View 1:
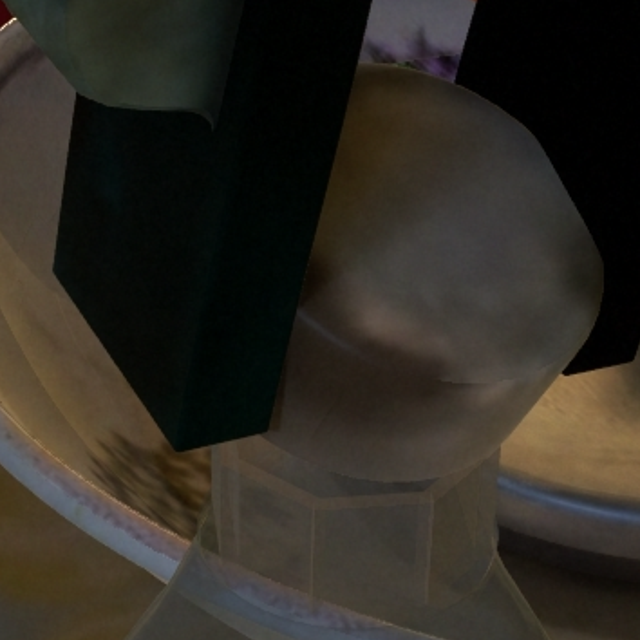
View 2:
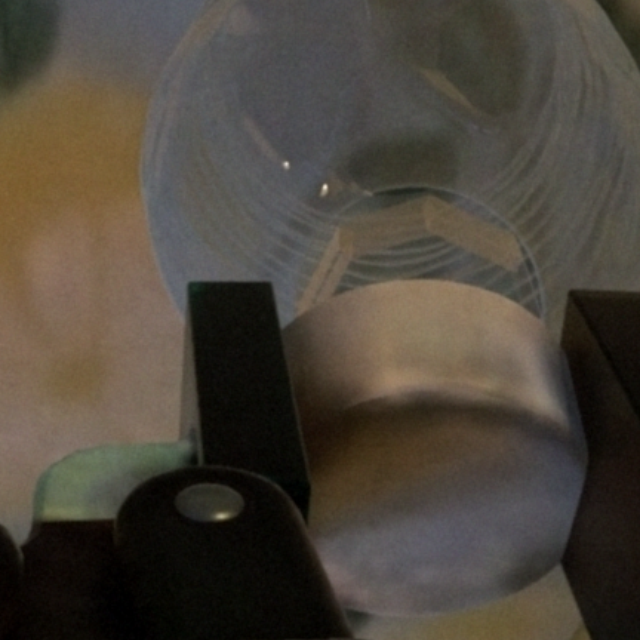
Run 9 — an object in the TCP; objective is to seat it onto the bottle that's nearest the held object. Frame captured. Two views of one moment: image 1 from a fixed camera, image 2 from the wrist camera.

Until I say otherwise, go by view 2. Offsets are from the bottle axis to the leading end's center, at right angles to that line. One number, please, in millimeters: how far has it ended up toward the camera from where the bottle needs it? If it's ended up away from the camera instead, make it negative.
-1.7 mm
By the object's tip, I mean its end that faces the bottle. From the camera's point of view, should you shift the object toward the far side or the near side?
The near side
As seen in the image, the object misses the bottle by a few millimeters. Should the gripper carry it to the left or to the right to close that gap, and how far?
To the right, 2.1 mm
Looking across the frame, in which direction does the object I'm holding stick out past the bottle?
To the left.
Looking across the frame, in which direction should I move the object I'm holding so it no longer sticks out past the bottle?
To the right.
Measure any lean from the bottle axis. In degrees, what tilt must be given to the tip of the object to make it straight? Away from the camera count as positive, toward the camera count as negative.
+27°
